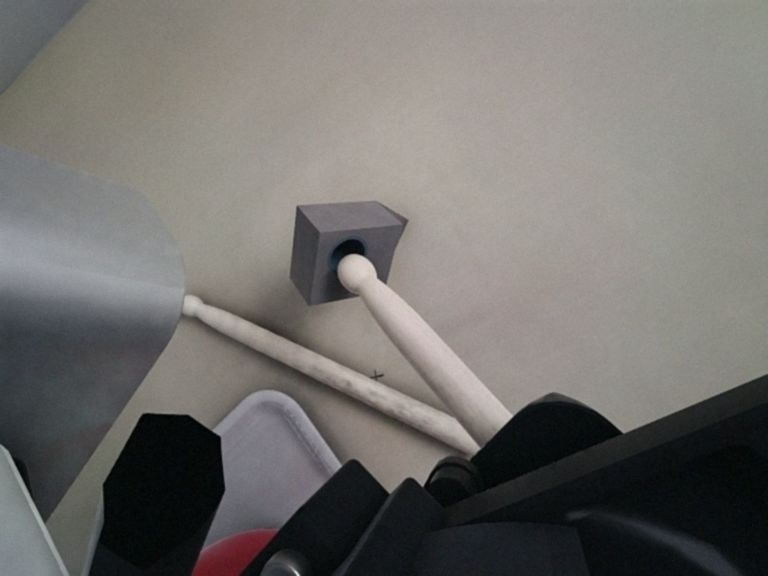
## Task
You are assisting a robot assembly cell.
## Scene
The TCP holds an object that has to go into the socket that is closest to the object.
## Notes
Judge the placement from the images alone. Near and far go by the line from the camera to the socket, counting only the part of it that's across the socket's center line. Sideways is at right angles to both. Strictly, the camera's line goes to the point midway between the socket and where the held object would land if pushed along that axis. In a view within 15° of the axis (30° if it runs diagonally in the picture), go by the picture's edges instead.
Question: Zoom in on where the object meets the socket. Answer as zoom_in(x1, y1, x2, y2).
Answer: zoom_in(280, 220, 400, 340)
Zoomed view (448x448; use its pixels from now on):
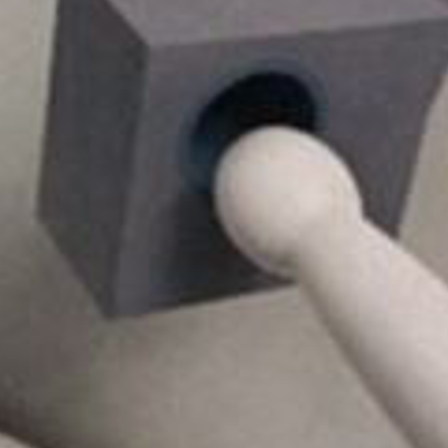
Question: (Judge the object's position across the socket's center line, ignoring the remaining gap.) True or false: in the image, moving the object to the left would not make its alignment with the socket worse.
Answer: False
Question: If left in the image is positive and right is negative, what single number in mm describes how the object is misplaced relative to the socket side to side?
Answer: +2 mm
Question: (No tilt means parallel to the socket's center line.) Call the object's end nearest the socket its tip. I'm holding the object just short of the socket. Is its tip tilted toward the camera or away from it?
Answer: Toward the camera.
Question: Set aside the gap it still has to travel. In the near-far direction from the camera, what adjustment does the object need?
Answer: Move it farther from the camera.
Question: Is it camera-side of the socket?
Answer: Yes.
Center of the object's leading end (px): (242, 150)
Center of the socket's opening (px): (253, 134)
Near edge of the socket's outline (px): (218, 93)
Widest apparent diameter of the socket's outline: 143 px
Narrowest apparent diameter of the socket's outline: 103 px
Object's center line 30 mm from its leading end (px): (388, 316)
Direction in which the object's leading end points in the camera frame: [-0.57, -0.62, 0.54]
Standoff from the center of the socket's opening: 3 mm
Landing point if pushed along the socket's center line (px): (231, 137)
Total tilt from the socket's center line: 7.1°
